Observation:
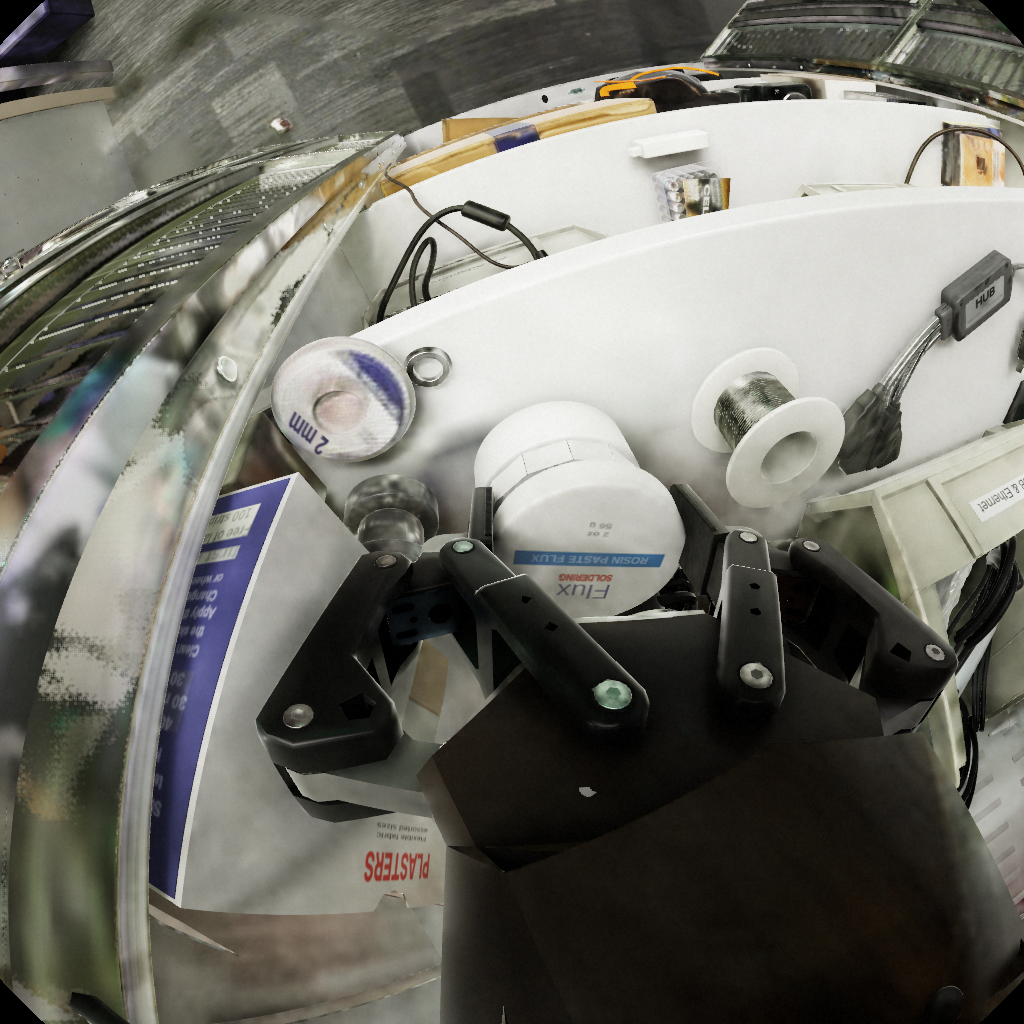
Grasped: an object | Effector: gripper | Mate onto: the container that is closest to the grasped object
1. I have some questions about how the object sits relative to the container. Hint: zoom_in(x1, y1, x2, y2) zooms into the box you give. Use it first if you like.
zoom_in(440, 340, 740, 640)
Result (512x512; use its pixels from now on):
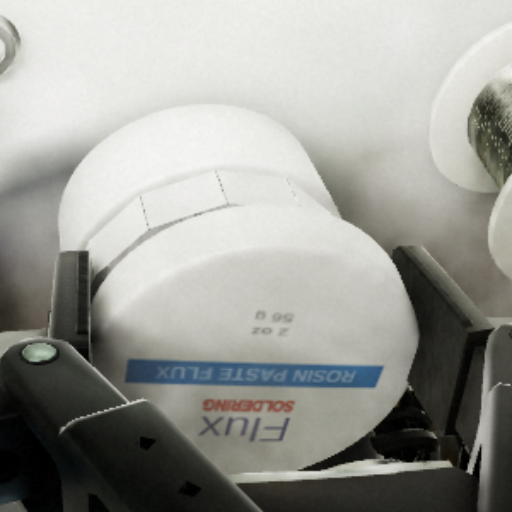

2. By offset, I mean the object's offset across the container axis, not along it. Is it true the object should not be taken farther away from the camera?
No

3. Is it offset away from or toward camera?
Toward

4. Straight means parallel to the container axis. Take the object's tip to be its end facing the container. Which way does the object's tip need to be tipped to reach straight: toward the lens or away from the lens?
Toward the lens, by 9°.

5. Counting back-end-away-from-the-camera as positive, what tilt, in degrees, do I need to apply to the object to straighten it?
9 degrees

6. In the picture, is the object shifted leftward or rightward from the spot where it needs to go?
It's shifted rightward.

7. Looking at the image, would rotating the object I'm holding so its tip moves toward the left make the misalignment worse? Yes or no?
No

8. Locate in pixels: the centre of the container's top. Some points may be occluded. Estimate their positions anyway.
(219, 308)

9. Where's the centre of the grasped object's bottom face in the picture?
(246, 334)

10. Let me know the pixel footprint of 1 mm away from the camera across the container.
3.1

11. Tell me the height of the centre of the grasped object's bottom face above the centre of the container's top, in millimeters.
9.5

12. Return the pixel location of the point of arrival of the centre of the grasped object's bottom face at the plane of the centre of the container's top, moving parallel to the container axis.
(235, 299)

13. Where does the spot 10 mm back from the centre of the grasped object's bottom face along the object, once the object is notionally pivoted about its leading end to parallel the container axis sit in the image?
(259, 375)

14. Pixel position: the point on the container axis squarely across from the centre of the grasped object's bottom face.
(230, 344)
